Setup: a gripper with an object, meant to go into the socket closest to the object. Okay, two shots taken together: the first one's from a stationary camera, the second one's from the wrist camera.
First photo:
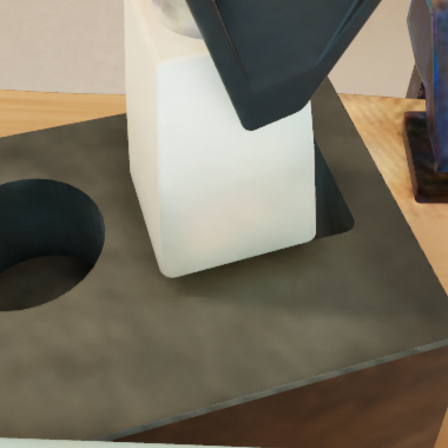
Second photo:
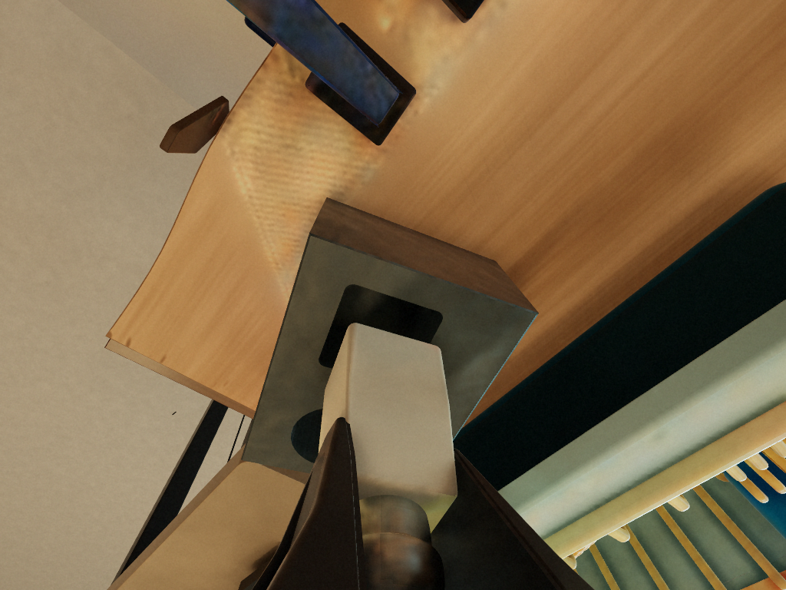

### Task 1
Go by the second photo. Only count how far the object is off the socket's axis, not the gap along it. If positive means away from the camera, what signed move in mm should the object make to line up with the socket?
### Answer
-11.7 mm
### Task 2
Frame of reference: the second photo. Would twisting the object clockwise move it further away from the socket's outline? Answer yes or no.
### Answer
No
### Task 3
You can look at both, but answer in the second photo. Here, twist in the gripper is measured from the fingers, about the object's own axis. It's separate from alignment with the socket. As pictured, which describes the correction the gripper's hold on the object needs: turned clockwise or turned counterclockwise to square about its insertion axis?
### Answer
It needs to be turned clockwise.
